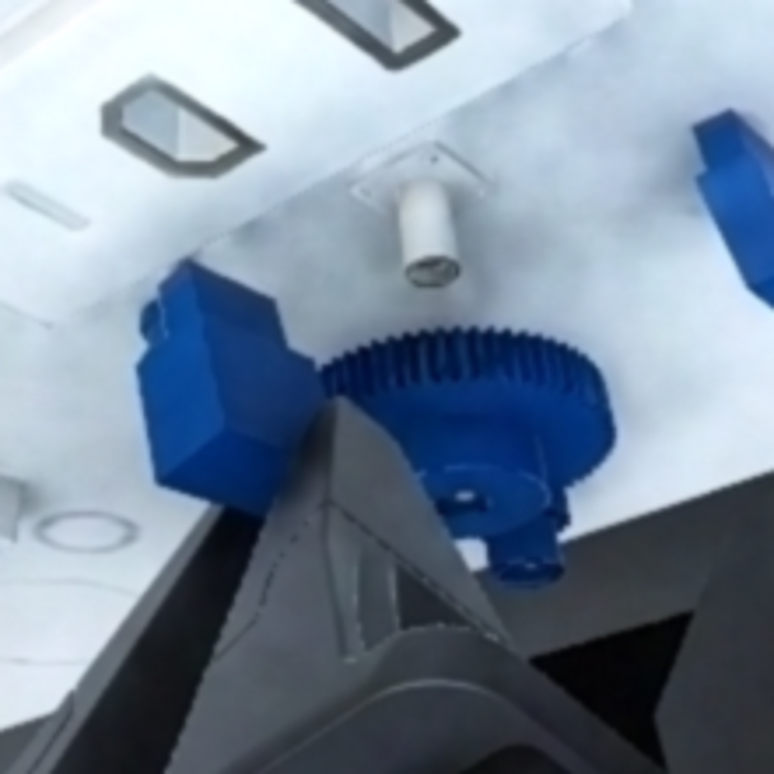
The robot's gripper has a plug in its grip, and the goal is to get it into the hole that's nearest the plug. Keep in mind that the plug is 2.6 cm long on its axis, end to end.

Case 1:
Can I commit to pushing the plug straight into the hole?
Not yet. Swing the plug's back end 11° to the left and 7° away from the viewer, pivoting on its leading end. Move the plug 5.9 mm to the left and 6.1 mm toward the viewer. Then push it straight in.
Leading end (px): (212, 296)
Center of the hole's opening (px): (173, 134)
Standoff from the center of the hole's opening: 22.4 mm
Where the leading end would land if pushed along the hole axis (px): (213, 160)
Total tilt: 13°
